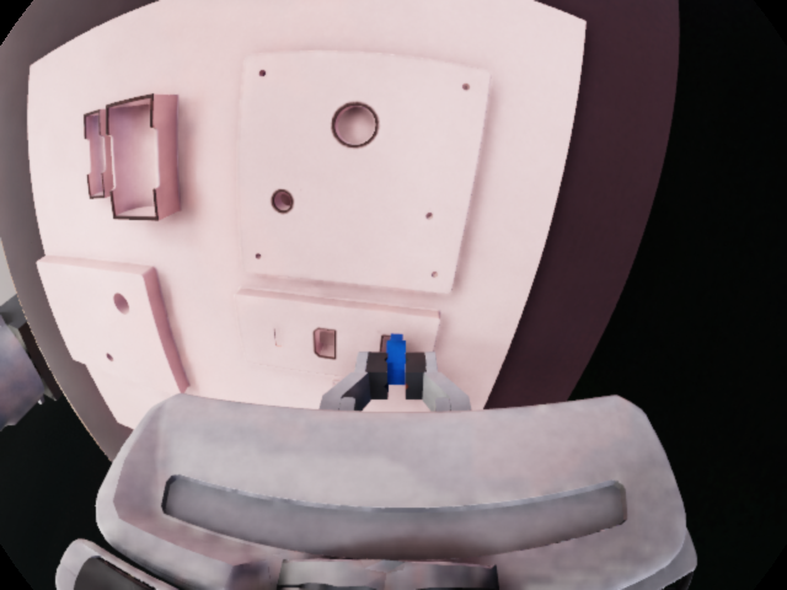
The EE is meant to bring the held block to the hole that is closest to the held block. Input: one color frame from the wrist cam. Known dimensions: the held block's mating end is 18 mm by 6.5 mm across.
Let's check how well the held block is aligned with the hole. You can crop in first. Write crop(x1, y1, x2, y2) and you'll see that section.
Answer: crop(330, 280, 460, 410)
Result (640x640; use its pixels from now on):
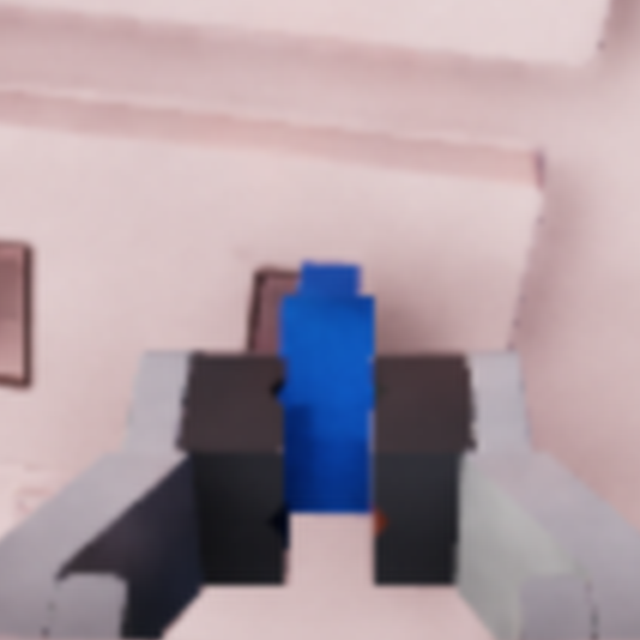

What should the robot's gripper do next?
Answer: Tilt the held block's rear end 5° away from the viewer, pivoting on its leading end. Roll it 8° clockwise, as seen from its rear end. Move the held block 4.5 mm to the left and 9.4 mm away from the viewer. Then guide it straight in.

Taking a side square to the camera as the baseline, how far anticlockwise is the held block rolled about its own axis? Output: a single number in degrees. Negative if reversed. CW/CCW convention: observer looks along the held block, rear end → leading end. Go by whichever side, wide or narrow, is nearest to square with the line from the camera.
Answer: +2

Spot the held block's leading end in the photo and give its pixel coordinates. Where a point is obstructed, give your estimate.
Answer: [331, 331]

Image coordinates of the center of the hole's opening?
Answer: [291, 348]

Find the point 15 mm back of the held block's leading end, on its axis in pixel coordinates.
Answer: [328, 413]

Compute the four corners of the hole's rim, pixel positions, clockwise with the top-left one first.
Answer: [262, 276], [338, 284], [317, 416], [247, 409]

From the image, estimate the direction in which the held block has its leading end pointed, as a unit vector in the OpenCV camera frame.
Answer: [0.03, -0.41, 0.91]

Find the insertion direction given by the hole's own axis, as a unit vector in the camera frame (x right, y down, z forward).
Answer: [0.01, -0.48, 0.88]

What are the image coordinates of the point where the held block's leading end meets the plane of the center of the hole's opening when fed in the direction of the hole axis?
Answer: [331, 285]

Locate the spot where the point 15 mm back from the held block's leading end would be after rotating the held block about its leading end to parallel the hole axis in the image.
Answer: [330, 422]
